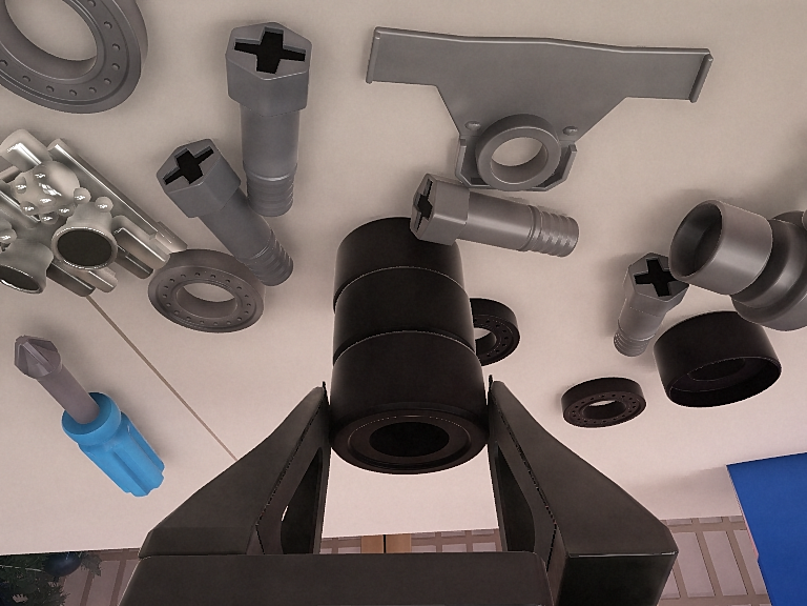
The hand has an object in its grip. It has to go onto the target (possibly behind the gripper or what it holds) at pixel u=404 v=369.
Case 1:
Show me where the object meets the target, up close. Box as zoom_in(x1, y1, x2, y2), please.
zoom_in(260, 240, 560, 540)
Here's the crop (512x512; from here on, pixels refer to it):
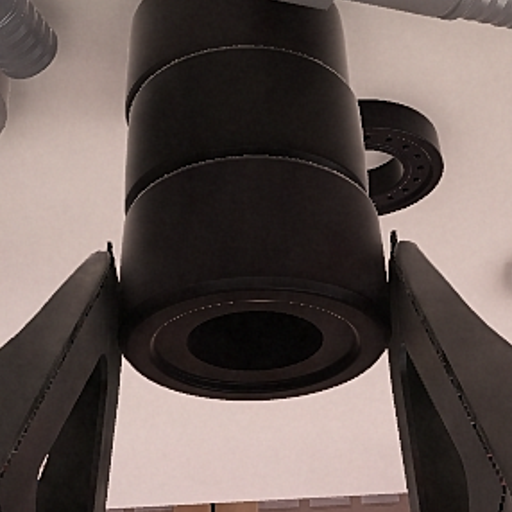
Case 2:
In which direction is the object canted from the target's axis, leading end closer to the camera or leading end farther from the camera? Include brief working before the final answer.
Leading end at x=251, y=227
20 mm back along its center line: x=254, y=332
If it were straight, that would be at x=254, y=333
The difference has a component of 1.6 px closer to the camera
At about 2.52 px/mm, that's 1.6 / 2.52 = 0.6 mm
Its rear end leans asin(0.6 / 20) = 2° that way, so its leading end points farther from the camera
Answer: farther
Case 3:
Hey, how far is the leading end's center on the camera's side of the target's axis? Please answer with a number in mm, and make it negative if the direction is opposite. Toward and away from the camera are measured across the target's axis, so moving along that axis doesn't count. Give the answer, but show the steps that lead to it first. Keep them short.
Leading end at x=251, y=227, target at x=246, y=221
Gap along the axis ≈ 3.4 mm
Pushed straight on, it lands at x=250, y=210
Its miss has a component of 10.4 px closer to the camera
Scale that way ≈ 2.83 px/mm
Offset = 10.4 / 2.83 = 3.7 mm
Answer: 3.7
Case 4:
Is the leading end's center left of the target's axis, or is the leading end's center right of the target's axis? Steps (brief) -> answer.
Leading end at x=251, y=227, target at x=246, y=221
Gap along the axis ≈ 3.4 mm
Pushed straight on, it lands at x=250, y=210
Its miss has a component of 4.4 px right
Scale that way ≈ 5.53 px/mm
Offset = 4.4 / 5.53 = 0.8 mm
Answer: right
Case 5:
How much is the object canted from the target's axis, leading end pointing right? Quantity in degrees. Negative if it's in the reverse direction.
0
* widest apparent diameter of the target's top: 240 px
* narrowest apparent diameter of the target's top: 122 px
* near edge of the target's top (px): x=244, y=153
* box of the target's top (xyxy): [128, 153, 367, 276]
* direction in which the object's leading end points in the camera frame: [-0.02, -0.78, 0.62]
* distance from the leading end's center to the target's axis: 3.8 mm
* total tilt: 2°
